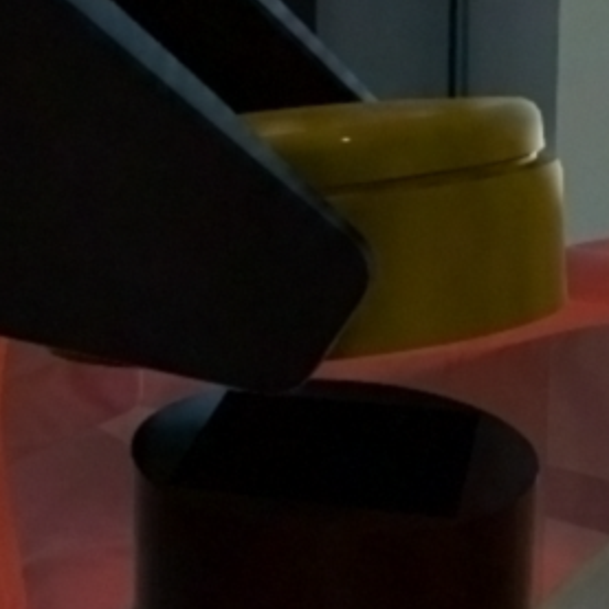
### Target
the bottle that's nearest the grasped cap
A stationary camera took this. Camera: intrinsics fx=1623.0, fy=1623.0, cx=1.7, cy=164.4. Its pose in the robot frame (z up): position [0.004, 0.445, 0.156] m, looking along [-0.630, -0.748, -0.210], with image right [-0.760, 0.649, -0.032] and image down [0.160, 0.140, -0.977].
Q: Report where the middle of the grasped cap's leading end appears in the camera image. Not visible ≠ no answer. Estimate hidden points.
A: (298, 316)
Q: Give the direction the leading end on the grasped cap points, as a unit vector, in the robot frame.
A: [0.04, 0.18, -0.98]
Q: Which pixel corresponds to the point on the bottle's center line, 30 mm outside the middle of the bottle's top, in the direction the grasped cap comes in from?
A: (334, 67)
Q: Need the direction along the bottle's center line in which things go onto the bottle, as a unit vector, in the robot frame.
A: [0.00, 0.00, -1.00]
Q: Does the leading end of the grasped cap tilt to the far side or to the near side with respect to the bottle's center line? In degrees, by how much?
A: near side, 9°
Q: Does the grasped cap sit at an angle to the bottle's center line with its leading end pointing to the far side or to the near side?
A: near side
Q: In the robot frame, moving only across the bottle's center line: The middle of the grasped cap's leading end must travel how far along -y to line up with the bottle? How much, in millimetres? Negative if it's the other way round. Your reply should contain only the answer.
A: -2
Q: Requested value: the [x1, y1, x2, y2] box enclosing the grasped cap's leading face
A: [44, 275, 568, 369]
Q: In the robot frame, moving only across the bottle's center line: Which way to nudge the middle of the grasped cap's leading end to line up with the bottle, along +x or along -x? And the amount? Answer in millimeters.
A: -x, 1 mm
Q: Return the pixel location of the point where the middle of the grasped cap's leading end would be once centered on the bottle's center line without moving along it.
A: (331, 317)
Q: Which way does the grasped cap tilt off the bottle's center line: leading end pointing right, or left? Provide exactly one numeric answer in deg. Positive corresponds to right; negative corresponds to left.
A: +7
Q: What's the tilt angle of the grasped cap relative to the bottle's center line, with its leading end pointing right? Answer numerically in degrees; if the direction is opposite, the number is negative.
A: +7
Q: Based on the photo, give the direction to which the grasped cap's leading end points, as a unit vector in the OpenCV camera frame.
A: [0.12, 0.99, 0.04]
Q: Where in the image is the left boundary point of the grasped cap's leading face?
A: (47, 338)
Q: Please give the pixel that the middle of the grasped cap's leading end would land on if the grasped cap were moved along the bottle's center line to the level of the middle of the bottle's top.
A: (297, 444)
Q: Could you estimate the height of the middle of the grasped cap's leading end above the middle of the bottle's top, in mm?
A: 11 mm
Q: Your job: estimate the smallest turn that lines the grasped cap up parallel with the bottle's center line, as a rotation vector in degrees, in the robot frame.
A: [-11, 2, 0]
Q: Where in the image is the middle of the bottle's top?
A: (330, 446)
